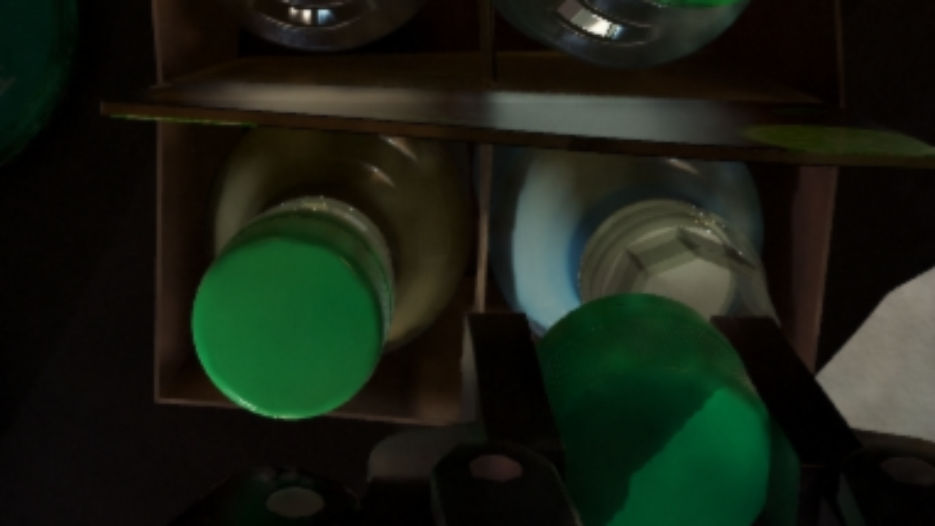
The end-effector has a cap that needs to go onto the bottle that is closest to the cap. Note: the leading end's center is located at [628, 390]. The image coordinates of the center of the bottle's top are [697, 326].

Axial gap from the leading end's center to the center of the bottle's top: 0.016 m

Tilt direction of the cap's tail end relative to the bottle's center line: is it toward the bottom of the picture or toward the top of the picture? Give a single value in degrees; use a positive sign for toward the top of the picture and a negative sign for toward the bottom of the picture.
-10

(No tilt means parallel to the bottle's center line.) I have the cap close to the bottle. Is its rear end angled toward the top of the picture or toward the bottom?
Bottom
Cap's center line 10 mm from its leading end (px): [644, 431]
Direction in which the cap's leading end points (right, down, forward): [0.02, -0.31, 0.95]

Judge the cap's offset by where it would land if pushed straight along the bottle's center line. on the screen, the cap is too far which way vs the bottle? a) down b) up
a

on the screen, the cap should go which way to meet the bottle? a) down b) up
b
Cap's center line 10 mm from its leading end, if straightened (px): [640, 417]
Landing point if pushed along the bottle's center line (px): [610, 354]

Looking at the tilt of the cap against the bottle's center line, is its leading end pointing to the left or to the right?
Left
